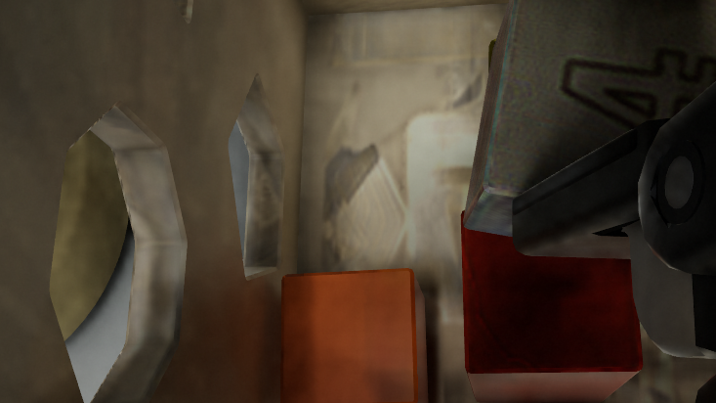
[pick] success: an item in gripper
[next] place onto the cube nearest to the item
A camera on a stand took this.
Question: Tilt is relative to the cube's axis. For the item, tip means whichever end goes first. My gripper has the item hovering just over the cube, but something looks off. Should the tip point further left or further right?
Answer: Further right.
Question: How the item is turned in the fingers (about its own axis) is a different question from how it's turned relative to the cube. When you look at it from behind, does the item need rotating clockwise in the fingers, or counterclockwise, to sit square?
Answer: counterclockwise
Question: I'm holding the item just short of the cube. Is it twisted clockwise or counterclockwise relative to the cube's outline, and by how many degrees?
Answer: Clockwise, 11 degrees.
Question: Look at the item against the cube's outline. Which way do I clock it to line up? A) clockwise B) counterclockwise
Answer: B
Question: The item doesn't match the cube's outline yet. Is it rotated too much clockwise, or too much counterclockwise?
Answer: It's rotated too much clockwise.
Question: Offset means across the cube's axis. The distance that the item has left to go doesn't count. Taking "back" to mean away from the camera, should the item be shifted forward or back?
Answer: forward
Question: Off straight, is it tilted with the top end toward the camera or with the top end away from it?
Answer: Top toward
